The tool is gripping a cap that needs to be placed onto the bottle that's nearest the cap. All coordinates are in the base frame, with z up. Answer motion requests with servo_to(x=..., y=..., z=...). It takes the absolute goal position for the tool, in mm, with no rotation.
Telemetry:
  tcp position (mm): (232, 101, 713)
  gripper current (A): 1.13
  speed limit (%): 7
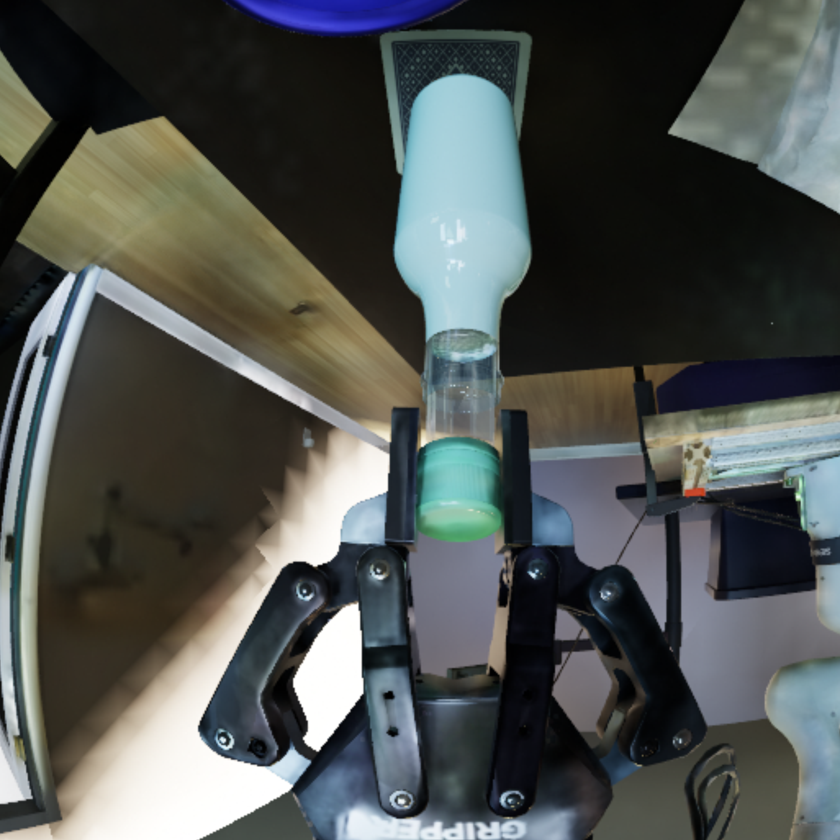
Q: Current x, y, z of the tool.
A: (232, 101, 713)
